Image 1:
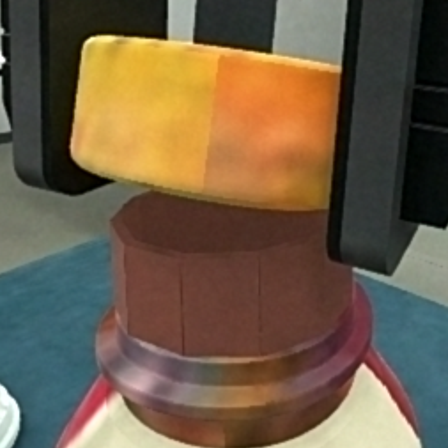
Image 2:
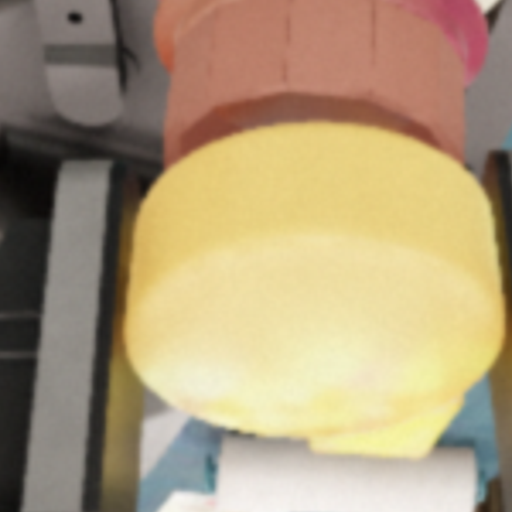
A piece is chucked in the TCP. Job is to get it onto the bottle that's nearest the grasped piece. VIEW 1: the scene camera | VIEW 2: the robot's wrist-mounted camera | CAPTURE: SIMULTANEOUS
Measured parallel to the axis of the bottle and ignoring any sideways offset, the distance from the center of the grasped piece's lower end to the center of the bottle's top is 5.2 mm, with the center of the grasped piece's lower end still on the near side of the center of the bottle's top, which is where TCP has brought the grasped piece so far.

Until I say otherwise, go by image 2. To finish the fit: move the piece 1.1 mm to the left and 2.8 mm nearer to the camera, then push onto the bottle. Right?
Not yet. Tilt the piece's rear end 5° to the left and 10° further from the camera, pivoting on its leading end. Then make that move, and guide it straight on.
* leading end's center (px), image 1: x=231, y=175
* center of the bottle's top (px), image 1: x=237, y=204
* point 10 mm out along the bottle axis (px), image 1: x=234, y=135
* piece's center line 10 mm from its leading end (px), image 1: x=240, y=102
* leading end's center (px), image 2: x=319, y=224
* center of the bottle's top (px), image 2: x=313, y=170
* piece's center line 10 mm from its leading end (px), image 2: x=321, y=301
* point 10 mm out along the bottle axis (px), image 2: x=307, y=252
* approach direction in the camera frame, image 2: [0.01, -0.86, 0.51]
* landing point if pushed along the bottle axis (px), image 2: x=322, y=183
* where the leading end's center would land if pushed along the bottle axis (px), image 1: x=232, y=212

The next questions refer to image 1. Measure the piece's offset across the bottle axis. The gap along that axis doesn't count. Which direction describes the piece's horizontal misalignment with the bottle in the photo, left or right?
Left

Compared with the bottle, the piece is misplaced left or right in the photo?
Left
